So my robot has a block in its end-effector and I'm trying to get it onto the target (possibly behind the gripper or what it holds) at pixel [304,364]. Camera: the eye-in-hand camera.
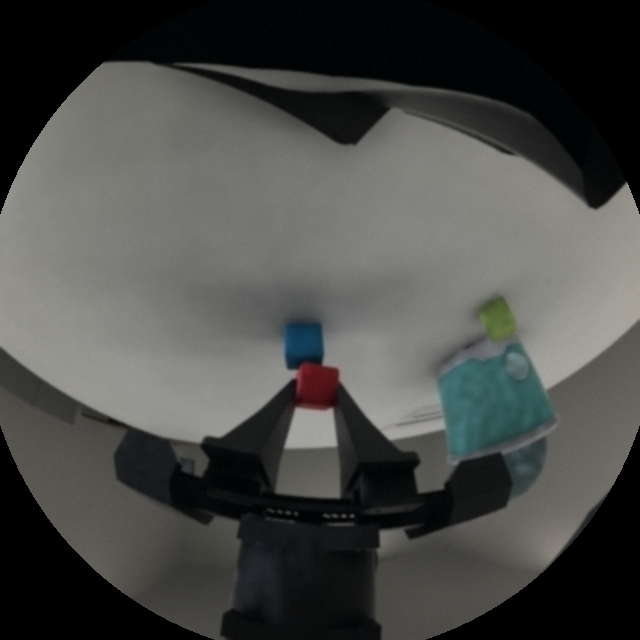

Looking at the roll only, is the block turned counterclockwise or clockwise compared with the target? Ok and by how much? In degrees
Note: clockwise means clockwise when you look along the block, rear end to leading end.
Clockwise, 13°
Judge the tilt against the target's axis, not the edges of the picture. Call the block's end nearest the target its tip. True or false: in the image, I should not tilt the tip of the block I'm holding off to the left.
False
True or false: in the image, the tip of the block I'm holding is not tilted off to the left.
True
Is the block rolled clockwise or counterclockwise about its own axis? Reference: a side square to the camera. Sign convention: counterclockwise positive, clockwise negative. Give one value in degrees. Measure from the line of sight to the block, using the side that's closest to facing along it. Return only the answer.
-14
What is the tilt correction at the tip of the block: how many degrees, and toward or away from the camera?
5° away from the camera
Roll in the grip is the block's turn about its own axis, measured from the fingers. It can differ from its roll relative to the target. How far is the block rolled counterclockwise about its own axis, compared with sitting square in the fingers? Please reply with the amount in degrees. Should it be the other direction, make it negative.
-15
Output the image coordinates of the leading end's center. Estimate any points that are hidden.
(316,369)
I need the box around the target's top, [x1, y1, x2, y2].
[284, 355, 324, 371]
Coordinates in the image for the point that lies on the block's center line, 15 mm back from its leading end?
(315,391)
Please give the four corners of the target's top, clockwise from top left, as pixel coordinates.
(284,356), (324,355), (321,370), (287,371)
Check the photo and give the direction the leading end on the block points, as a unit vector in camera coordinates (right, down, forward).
[0.07, -0.86, 0.50]
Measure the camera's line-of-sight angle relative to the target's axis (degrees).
65°
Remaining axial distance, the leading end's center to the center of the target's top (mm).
4.8 mm
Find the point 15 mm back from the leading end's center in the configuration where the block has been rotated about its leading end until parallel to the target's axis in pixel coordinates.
(318,390)
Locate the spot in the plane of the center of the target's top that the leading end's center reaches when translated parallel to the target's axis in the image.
(316,363)
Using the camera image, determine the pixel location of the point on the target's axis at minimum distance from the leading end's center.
(304,370)
